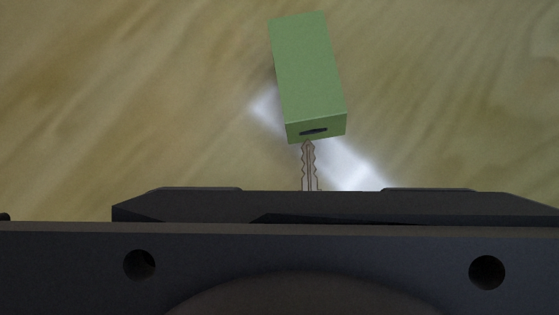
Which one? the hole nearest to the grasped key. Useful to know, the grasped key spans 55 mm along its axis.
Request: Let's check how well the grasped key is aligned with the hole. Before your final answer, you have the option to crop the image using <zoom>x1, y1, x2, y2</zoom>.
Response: <zoom>250, 110, 350, 210</zoom>
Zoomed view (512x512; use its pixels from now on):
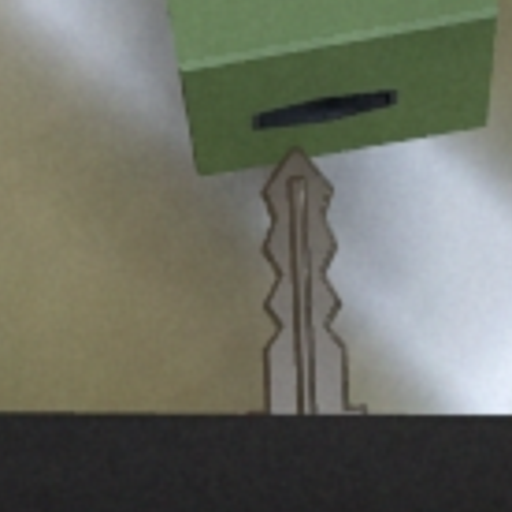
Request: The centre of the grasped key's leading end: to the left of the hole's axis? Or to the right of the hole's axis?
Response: left
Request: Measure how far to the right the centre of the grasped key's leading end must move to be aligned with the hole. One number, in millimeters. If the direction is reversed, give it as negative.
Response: 2.5
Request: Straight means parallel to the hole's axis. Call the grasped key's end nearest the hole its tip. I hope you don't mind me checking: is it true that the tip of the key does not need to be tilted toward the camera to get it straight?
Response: Yes
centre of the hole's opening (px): [324, 109]
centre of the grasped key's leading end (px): [295, 149]
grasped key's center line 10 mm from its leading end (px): [301, 291]
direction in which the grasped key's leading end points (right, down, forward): [-0.03, -0.96, 0.28]
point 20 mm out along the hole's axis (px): [378, 380]
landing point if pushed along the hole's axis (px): [288, 116]
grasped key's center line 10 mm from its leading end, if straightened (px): [321, 283]
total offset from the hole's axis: 2.5 mm
